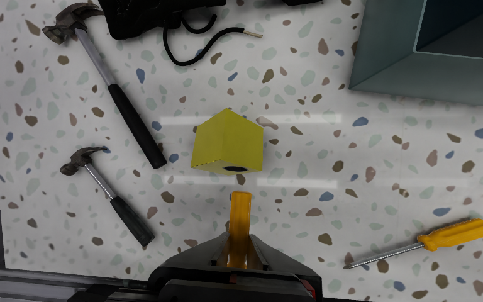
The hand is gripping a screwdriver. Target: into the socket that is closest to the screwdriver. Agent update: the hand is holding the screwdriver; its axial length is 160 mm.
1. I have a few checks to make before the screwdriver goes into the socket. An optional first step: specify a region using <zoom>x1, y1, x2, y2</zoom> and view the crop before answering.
<zoom>210, 152, 360, 302</zoom>
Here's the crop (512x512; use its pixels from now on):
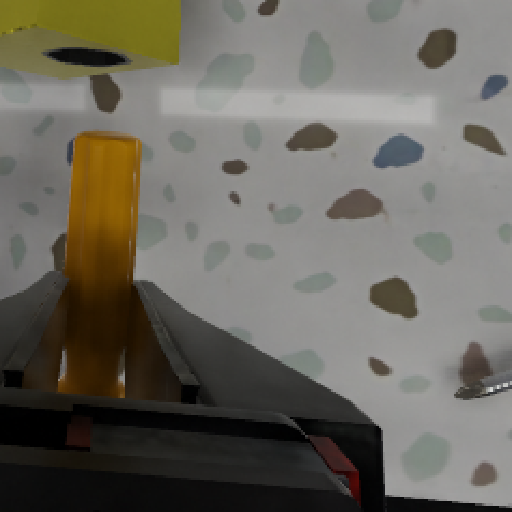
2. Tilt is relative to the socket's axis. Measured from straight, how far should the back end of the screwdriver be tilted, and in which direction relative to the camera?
11°, toward the camera
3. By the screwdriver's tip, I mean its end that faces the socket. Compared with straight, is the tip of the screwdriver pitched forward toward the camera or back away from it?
The tip is pitched forward toward the camera.
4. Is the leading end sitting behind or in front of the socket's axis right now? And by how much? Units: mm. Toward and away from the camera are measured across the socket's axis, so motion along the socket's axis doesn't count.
Hard to tell from this view: somewhere between 13 mm in front and 1 mm in front. I'd look again from closer, or from another side.
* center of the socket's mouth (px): [87, 57]
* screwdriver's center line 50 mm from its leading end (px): [94, 336]
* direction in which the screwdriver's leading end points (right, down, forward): [0.07, -0.99, 0.14]
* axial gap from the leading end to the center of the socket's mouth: 20 mm
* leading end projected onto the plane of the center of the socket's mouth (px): [113, 57]
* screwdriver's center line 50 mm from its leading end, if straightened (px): [95, 352]
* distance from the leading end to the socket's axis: 8 mm
